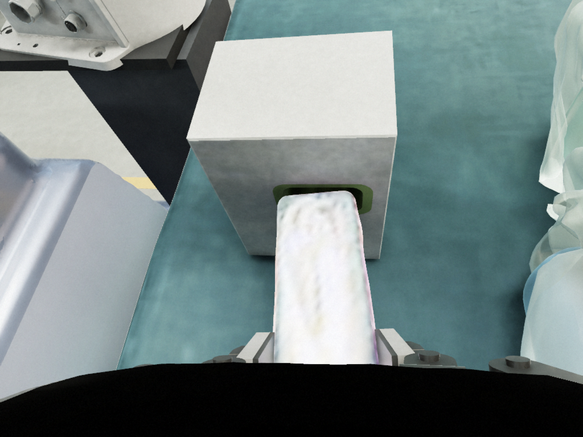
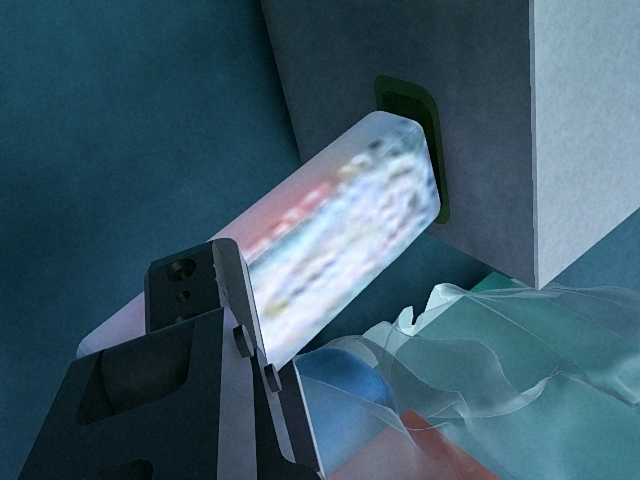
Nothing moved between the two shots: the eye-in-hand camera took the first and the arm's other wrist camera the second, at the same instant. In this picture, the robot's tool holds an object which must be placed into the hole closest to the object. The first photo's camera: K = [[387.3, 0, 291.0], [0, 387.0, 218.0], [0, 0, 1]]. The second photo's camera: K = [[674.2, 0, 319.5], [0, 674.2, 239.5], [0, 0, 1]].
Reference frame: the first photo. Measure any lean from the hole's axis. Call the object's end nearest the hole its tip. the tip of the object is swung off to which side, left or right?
left
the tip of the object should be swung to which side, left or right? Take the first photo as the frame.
right
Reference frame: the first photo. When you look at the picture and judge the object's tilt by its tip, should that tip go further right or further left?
The tip should go further right.
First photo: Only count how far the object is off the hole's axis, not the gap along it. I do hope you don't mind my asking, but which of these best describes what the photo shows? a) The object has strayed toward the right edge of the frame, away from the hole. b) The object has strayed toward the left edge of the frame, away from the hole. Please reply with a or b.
b
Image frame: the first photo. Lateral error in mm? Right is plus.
-2.8 mm
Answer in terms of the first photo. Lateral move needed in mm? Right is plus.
2.8 mm
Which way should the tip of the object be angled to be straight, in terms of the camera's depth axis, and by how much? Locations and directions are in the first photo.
Toward the camera, 4.6°
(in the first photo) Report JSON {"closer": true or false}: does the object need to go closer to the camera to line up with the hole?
{"closer": false}
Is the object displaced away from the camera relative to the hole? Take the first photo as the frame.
No
